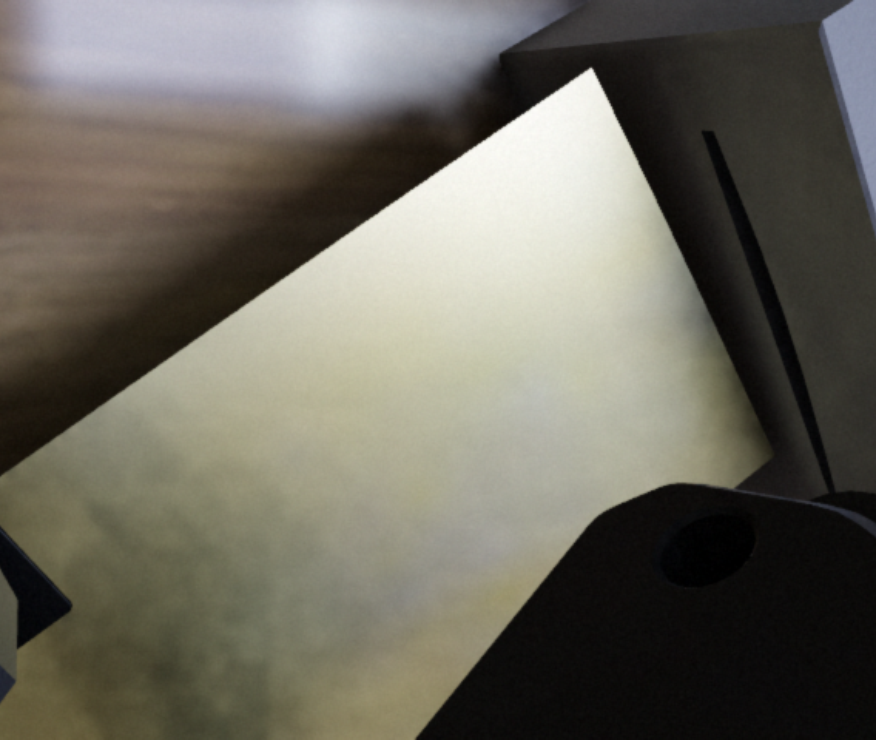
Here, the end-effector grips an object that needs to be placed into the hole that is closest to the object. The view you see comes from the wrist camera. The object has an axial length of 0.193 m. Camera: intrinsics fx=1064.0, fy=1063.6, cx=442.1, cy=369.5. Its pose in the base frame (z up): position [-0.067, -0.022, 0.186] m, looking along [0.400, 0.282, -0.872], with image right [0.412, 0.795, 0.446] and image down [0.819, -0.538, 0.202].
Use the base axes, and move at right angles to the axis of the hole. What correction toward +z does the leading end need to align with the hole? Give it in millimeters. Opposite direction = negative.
+10
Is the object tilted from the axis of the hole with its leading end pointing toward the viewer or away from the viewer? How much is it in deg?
Toward, 8 degrees
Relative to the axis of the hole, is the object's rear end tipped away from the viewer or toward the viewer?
Away
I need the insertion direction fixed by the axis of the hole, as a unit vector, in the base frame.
[0.00, 1.00, 0.00]
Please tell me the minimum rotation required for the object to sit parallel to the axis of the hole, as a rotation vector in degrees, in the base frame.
[-6, 0, -5]
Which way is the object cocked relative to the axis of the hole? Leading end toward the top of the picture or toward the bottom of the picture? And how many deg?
Up, 1 degree
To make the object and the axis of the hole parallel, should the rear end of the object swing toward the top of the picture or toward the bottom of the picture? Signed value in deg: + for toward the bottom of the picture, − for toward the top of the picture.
-1
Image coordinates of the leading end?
[693, 280]
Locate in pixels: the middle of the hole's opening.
[790, 358]
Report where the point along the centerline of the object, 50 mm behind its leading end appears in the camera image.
[457, 457]
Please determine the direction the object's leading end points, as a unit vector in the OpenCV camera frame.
[0.80, -0.59, 0.15]
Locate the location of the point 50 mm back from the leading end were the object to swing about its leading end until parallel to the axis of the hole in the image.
[458, 445]
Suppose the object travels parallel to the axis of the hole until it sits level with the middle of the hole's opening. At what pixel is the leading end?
[718, 262]
